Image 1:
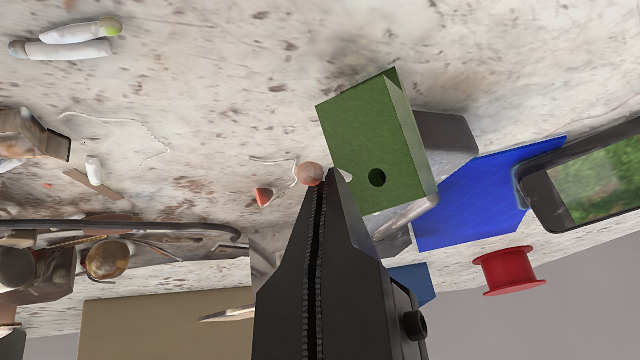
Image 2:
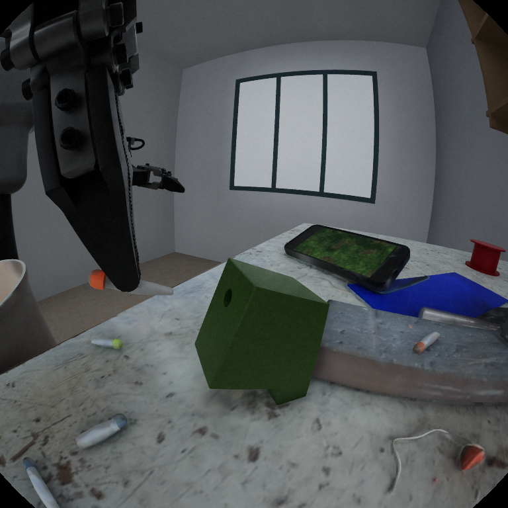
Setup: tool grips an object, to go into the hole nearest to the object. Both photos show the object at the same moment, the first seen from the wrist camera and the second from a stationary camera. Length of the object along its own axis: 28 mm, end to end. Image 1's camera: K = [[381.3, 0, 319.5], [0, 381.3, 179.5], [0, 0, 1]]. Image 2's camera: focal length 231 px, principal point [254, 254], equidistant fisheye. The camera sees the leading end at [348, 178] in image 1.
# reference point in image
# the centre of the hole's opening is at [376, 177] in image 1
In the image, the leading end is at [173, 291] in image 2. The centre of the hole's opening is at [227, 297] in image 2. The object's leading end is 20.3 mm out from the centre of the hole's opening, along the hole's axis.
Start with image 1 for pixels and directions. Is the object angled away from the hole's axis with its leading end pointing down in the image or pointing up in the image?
Down

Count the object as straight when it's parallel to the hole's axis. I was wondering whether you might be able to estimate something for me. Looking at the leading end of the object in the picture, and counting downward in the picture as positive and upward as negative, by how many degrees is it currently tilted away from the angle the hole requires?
+6°

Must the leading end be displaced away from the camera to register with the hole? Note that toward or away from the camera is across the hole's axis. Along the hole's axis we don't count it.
No

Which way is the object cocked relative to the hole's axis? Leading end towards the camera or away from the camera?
Towards

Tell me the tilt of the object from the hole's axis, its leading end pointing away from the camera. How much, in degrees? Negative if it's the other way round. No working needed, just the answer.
-2
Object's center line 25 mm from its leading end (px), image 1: [308, 171]
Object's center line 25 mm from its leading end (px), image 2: [96, 279]
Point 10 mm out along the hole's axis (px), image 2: [202, 291]
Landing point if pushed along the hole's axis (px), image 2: [228, 304]
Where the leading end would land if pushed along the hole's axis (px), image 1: [367, 176]

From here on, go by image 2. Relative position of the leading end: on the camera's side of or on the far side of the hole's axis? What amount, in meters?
Camera's side, 0.0022 m

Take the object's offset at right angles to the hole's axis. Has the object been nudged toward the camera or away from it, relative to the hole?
Toward it
